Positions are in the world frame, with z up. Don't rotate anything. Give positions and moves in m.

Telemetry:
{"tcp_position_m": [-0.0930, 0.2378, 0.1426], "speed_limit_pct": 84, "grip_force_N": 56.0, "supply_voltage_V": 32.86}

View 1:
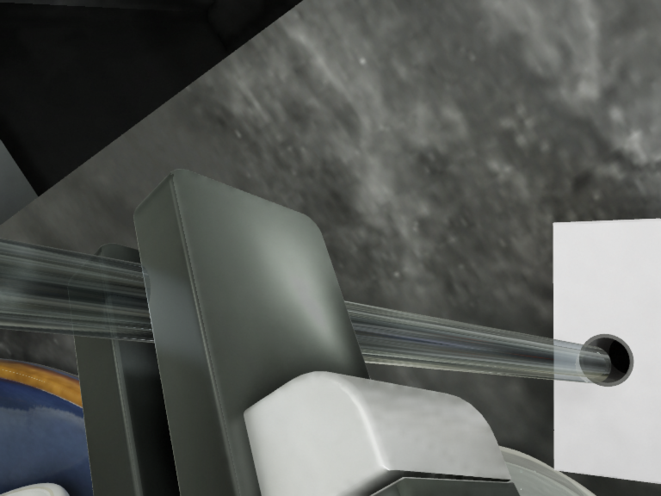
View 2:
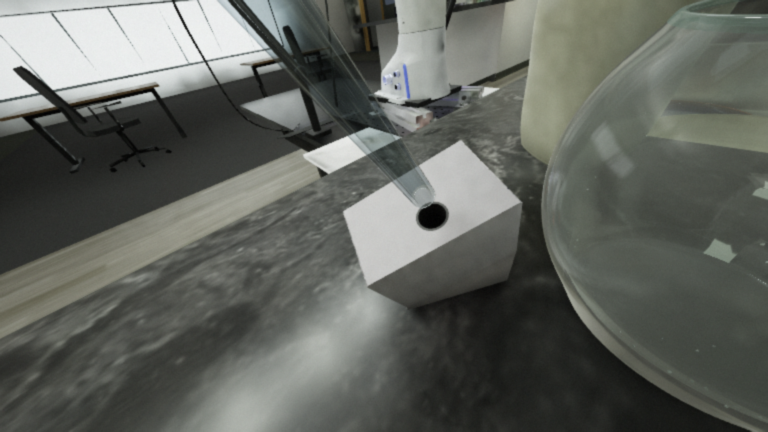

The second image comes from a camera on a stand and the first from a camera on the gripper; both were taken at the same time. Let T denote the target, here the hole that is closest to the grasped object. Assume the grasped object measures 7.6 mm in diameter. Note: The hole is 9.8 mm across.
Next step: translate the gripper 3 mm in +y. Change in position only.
[0.0000, 0.0030, 0.0000]
